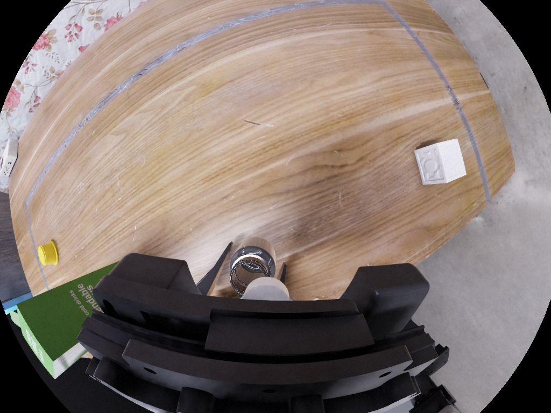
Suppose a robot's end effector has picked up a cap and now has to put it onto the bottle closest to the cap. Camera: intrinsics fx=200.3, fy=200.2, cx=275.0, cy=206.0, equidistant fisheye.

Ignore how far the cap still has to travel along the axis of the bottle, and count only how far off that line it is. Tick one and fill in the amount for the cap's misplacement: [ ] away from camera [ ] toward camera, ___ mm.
Away from camera, 9.7 mm
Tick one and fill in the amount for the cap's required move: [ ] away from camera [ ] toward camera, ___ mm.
Toward camera, 9.7 mm
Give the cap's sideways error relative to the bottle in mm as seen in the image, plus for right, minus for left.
+17.7 mm
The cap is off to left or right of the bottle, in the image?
Right
